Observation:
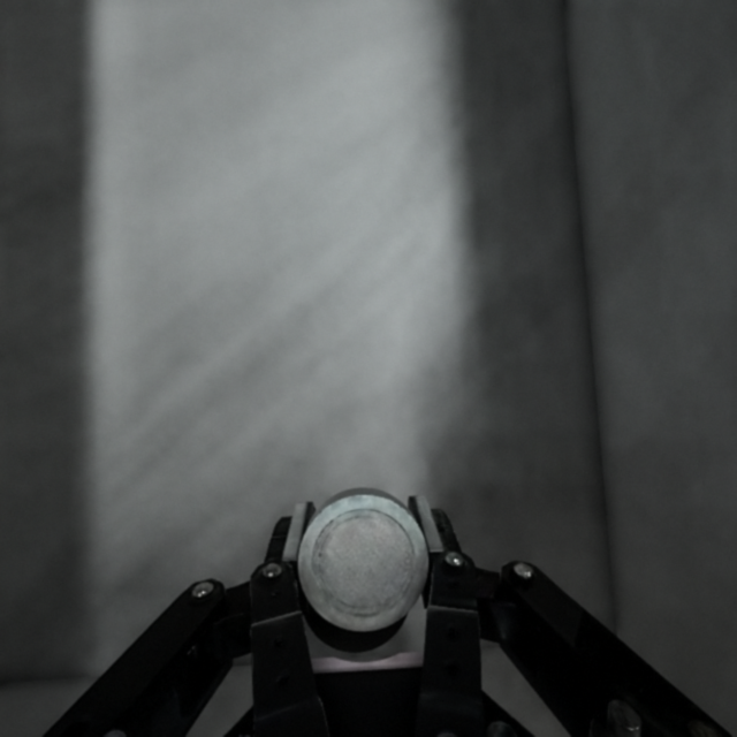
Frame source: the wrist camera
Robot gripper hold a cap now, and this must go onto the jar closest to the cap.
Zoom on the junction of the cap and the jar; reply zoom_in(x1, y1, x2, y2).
zoom_in(150, 317, 570, 737)
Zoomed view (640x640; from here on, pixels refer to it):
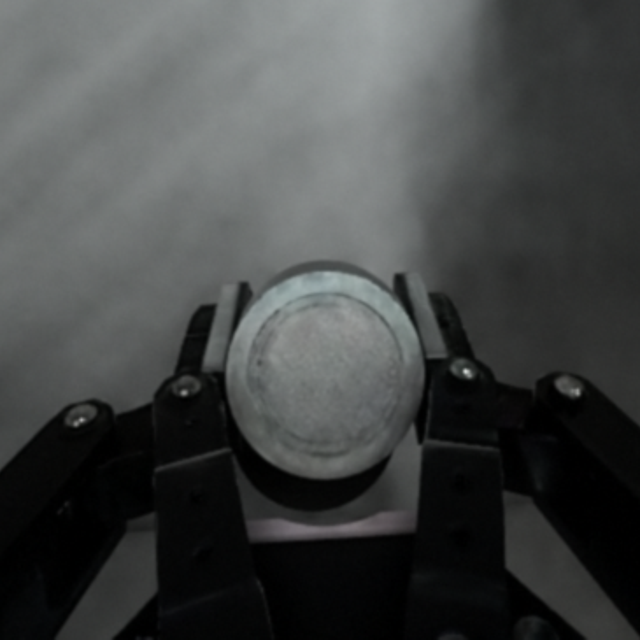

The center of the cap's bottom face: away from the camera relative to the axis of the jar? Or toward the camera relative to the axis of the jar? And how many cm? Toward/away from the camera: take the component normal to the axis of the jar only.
toward, 2.0 cm

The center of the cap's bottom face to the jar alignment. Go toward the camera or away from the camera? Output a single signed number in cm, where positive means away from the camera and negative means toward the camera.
2.0

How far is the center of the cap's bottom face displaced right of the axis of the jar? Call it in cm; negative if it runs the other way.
0.3

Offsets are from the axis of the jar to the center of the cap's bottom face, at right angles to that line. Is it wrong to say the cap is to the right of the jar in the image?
No
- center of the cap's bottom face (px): (324, 353)
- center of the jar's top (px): (314, 423)
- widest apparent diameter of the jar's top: 177 px
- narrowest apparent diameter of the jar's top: 166 px
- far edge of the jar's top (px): (320, 512)
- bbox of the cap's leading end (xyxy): [233, 260, 415, 449]
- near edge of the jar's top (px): (309, 336)
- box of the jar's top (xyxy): [229, 336, 399, 512]
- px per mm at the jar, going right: 4.2
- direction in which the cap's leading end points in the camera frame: [-0.03, 0.09, 1.00]
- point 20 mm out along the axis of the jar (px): (316, 466)

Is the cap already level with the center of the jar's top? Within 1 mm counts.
no
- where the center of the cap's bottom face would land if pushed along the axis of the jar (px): (322, 334)
